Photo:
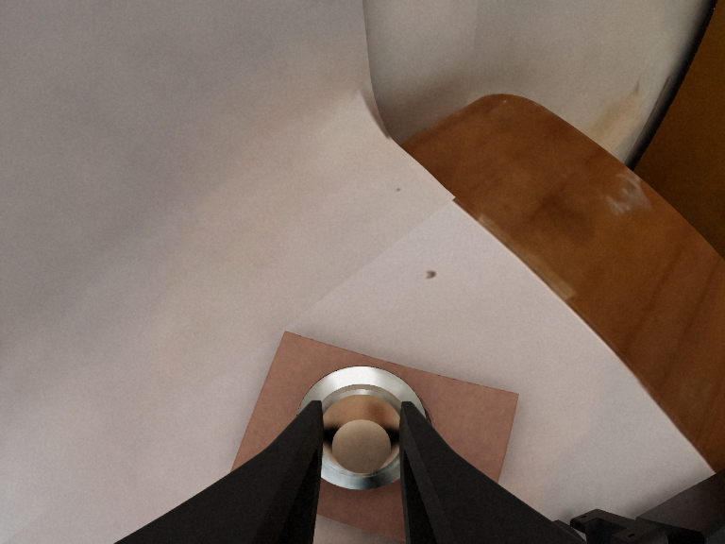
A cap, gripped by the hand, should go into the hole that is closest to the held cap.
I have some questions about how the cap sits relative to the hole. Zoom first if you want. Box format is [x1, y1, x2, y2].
[260, 290, 480, 510]
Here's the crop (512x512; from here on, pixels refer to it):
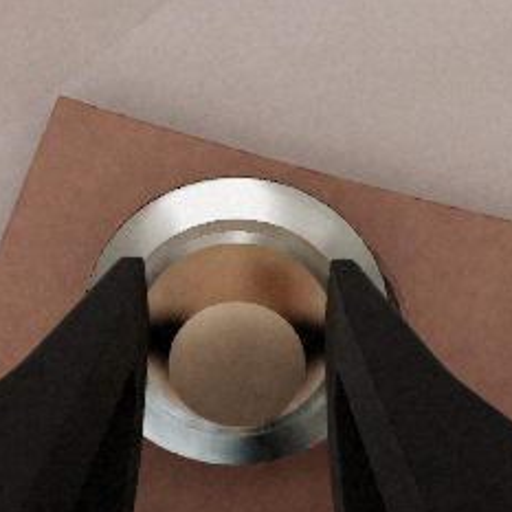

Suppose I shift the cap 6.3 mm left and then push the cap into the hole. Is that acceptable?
No. That move goes the wrong way. Swing the cap's back end 6° left and 19° up in the image, pivoting on its lower end. Shift the cap 6.3 mm right. Then slide it straight in.

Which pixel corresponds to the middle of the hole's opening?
[288, 332]

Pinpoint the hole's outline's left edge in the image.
[168, 333]

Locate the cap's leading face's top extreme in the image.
[236, 175]

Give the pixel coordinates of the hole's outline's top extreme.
[286, 217]

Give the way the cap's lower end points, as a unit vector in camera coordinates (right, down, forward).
[-0.01, 0.16, 0.99]

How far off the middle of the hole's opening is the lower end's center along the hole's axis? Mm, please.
Hard to tell when looking along the axis: probably 26 to 43 mm. A side view would help.

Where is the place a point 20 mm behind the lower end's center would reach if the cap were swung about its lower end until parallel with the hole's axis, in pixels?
[220, 315]

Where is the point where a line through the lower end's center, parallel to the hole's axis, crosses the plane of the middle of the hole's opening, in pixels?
[256, 335]

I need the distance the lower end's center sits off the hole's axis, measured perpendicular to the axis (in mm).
6.3 mm

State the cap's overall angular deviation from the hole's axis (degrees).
20°
